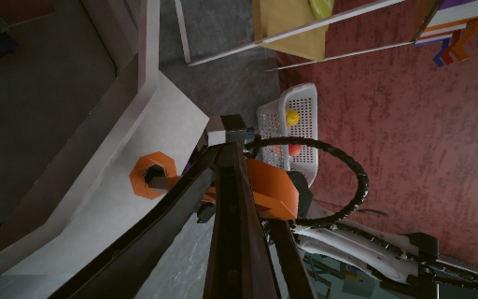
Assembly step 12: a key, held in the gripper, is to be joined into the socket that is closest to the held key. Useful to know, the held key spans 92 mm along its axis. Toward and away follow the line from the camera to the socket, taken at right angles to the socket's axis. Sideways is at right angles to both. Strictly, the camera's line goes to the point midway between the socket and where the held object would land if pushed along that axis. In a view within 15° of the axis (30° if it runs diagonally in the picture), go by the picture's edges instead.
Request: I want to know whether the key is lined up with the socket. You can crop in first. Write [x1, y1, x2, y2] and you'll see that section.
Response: [100, 110, 200, 210]
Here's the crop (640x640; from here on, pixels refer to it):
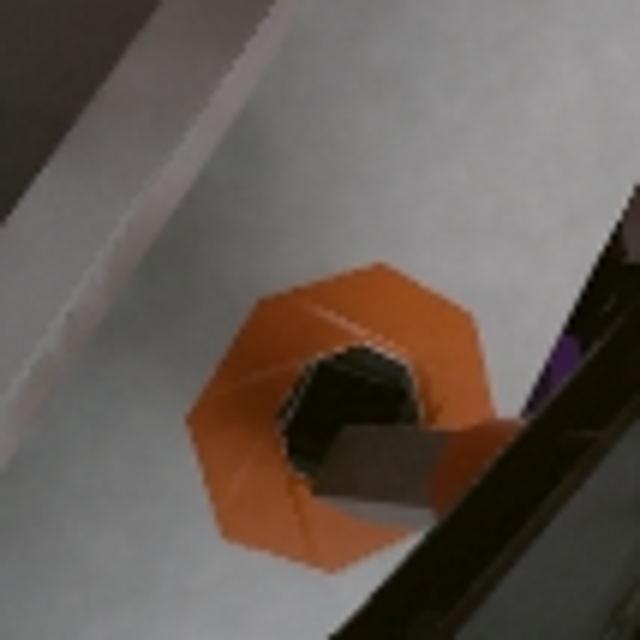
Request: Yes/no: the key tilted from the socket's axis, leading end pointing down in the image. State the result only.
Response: yes
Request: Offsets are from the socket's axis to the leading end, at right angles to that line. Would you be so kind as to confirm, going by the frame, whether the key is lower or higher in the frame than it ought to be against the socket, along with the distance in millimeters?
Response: Lower, 5.8 mm
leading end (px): (342, 473)
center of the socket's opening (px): (357, 417)
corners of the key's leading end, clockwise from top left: (331, 429), (382, 455), (353, 515), (300, 491)
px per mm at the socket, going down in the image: 9.6
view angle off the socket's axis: 30°
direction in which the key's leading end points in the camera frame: [-0.85, 0.05, 0.52]
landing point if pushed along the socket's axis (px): (319, 462)
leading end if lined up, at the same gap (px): (381, 426)
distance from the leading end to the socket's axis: 5.9 mm
